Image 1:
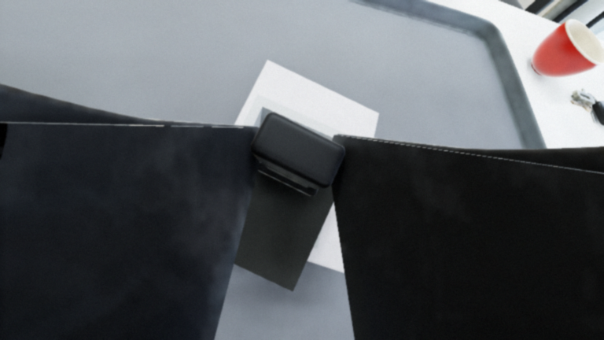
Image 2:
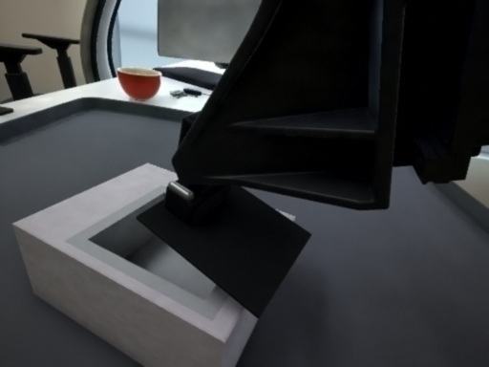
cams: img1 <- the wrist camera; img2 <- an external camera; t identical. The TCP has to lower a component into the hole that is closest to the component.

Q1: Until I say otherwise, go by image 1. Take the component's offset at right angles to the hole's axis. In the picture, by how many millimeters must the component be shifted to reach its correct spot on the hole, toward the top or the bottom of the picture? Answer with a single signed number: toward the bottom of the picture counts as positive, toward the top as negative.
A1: -29.8 mm
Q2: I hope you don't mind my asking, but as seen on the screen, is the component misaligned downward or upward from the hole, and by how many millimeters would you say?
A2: Downward, 29.8 mm
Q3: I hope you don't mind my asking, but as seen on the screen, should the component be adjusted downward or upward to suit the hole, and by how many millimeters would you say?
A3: Upward, 29.8 mm
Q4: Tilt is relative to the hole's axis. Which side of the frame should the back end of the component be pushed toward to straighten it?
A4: Right
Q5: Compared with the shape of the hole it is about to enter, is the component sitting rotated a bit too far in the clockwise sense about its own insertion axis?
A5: Yes
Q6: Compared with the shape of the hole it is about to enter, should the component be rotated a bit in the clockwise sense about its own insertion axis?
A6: No
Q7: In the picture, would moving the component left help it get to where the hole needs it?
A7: No
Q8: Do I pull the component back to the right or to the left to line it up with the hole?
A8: right
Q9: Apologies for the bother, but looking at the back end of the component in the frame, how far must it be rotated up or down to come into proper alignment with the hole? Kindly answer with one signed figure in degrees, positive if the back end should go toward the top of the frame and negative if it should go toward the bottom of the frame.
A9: +10°
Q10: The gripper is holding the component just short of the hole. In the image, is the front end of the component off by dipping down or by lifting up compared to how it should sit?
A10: up
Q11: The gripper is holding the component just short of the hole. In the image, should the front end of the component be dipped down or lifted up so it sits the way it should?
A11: down
